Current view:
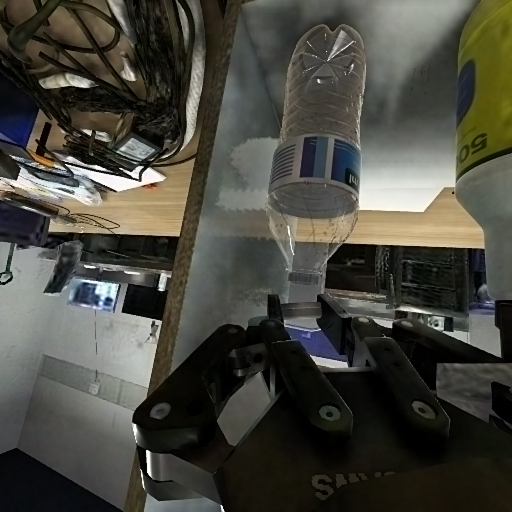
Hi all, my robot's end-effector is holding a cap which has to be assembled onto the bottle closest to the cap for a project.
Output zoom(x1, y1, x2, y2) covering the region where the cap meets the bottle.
zoom(260, 250, 360, 350)
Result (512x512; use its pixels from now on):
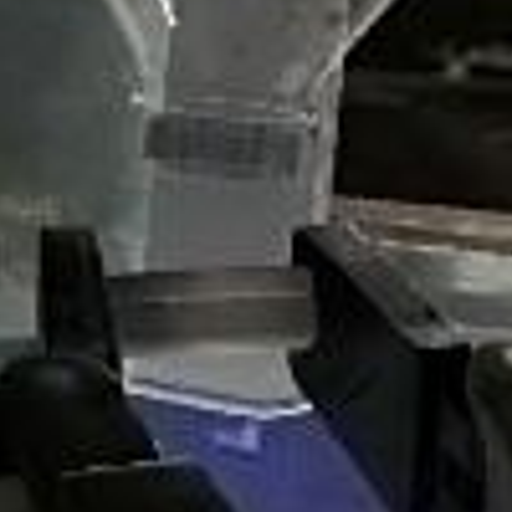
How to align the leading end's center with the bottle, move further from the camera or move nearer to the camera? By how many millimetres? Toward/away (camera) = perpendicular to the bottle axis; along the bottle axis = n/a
Unclear from this view: probably between 8.0 mm further and 37.0 mm further. A closer look or another angle would help.
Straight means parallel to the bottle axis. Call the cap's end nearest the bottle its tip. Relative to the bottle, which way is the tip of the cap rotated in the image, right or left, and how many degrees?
Left, 11 degrees
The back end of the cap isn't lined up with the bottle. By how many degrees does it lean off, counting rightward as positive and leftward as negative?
+11°
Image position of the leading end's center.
(202, 273)
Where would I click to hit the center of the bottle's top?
(216, 170)
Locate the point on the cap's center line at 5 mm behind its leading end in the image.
(205, 314)
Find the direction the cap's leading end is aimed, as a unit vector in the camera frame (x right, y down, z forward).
[-0.05, -0.97, 0.23]
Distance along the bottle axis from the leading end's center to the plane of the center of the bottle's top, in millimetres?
14.2 mm
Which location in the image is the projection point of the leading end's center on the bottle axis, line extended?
(205, 276)
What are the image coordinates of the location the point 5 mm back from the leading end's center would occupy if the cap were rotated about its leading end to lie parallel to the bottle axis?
(198, 313)
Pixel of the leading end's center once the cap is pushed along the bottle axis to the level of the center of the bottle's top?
(214, 160)
